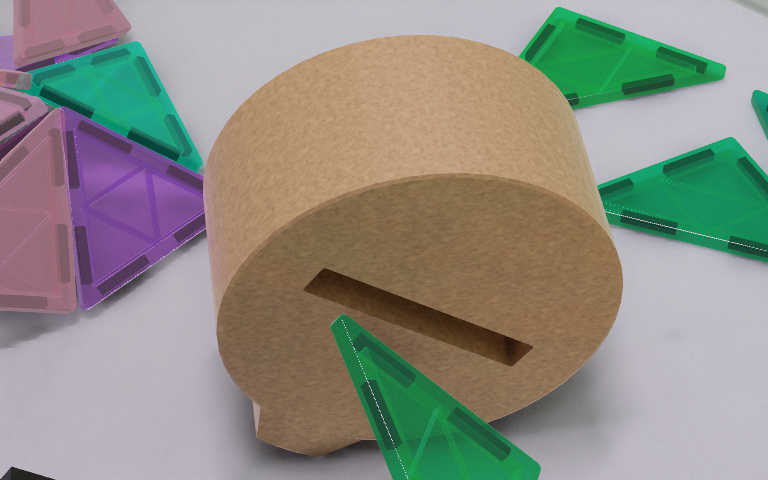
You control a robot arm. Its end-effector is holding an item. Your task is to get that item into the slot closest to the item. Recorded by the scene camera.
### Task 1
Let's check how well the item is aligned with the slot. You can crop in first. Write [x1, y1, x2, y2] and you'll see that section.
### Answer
[260, 90, 650, 480]
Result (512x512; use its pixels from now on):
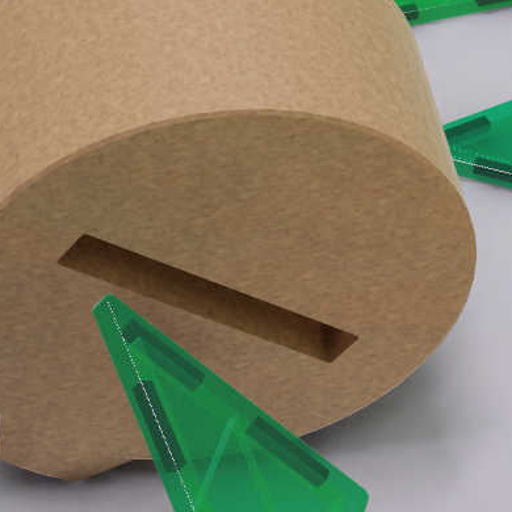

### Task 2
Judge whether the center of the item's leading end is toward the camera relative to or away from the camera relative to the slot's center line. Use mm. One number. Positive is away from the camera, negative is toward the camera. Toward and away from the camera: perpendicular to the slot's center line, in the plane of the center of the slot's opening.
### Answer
-0.3

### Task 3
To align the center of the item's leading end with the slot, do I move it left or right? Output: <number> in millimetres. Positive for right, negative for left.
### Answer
-0.3

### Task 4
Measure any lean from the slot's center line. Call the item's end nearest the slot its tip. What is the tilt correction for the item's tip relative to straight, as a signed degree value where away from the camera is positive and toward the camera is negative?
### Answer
-18°

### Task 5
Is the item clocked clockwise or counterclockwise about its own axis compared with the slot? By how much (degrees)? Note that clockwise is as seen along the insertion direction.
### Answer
Counterclockwise, 1°

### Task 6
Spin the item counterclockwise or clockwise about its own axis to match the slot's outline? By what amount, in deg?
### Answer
Clockwise, 1°

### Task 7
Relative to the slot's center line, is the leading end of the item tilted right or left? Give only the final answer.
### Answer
Right

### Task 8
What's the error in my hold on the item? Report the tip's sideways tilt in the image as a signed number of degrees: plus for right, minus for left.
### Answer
21°

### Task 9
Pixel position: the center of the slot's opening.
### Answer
x=212, y=301

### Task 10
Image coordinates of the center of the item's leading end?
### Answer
x=234, y=399

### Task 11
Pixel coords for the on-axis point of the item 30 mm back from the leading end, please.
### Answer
x=196, y=489

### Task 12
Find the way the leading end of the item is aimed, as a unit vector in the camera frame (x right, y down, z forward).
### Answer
[0.27, -0.53, 0.80]

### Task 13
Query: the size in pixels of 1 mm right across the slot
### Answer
4.6

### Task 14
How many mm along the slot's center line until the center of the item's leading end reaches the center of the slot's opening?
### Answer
27.5 mm

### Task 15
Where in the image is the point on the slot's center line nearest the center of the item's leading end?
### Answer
x=232, y=400

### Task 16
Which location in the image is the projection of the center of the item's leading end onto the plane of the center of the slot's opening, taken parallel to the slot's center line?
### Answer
x=214, y=300
